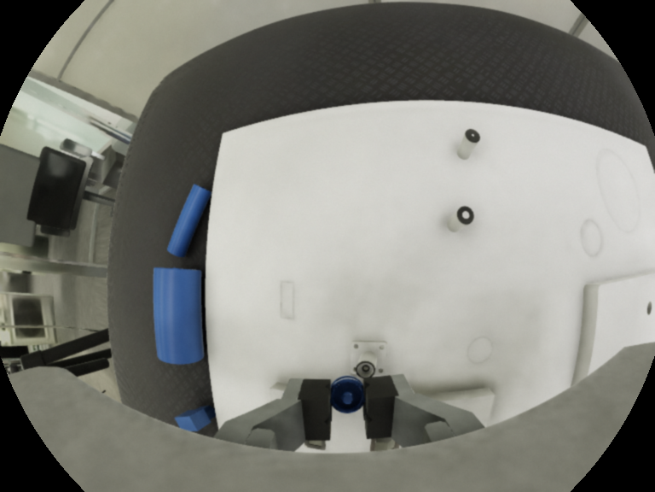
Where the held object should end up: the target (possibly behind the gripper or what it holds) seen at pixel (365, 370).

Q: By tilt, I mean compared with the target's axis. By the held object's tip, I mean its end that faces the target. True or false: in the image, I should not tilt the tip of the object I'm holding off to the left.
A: True
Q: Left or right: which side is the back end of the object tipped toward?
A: Right
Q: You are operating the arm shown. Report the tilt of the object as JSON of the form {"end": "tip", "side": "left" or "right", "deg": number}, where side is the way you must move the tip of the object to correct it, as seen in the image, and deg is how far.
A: {"end": "tip", "side": "right", "deg": 4}
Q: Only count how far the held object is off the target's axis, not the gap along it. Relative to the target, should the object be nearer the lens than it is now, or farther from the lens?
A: Nearer
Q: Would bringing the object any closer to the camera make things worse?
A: No
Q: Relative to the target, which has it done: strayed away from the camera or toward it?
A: away
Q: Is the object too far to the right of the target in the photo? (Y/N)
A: N
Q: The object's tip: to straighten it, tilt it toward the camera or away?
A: Toward, by 23°.
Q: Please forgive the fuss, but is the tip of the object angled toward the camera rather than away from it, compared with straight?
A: No
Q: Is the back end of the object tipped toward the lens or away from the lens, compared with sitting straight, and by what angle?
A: Toward the lens, 23°
